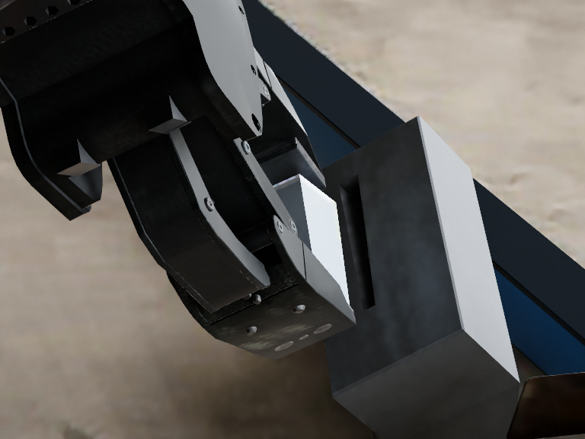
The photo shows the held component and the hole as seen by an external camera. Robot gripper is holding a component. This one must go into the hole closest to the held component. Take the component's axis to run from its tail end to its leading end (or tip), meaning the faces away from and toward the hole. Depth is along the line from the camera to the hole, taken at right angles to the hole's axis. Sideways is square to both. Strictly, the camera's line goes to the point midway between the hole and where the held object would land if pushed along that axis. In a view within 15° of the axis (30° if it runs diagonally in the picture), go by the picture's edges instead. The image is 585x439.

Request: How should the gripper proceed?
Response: Shift the component 8.2 mm up in the image and 16.3 mm farther from the camera. Then guide it straight in.

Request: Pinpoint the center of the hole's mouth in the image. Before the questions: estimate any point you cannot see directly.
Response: [360, 240]

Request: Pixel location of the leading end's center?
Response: [342, 261]

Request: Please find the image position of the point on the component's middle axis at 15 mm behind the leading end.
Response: [314, 234]

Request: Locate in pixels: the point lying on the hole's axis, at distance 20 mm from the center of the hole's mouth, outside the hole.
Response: [324, 207]

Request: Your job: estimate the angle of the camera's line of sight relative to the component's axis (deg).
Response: 48 deg

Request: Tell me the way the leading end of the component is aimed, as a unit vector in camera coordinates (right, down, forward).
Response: [0.57, 0.52, 0.64]

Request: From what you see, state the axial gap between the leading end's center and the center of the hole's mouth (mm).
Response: 14.5 mm

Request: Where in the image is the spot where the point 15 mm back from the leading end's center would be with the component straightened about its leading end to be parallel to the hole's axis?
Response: [314, 235]

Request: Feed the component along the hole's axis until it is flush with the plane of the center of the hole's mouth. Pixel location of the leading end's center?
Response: [369, 284]

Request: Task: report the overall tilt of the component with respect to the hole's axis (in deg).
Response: 1 deg
